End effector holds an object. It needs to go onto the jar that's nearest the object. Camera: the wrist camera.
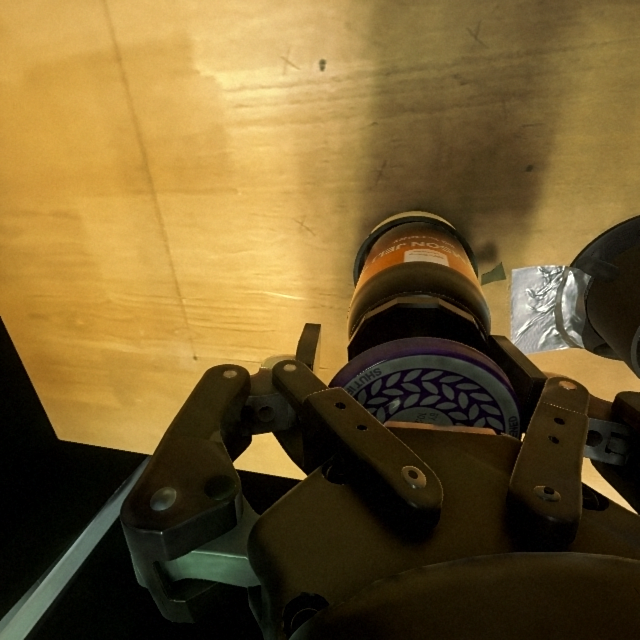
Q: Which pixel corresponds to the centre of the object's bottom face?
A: (414, 422)
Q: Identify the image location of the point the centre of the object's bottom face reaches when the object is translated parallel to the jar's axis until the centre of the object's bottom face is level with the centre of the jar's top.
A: (414, 367)
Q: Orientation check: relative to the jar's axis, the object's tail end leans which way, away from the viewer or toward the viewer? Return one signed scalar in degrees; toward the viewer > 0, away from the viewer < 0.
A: 1.3
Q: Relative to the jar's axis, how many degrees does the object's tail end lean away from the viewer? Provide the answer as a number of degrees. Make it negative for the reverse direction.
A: -1.3
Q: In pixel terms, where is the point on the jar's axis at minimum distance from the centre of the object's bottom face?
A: (416, 421)
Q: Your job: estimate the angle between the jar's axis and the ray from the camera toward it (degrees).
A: 32.9°
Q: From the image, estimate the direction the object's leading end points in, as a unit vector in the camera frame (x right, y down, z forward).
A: [0.07, -0.41, 0.91]
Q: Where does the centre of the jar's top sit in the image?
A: (416, 366)
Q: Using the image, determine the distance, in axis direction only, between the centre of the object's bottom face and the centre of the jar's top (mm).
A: 35.0 mm
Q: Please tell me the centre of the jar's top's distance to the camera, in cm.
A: 16.4 cm
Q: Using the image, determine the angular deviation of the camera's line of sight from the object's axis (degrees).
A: 40.7°
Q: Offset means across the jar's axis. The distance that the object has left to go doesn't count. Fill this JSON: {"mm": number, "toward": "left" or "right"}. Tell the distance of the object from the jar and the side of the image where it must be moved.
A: {"mm": 0.7, "toward": "right"}
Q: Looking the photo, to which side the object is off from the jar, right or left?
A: Left
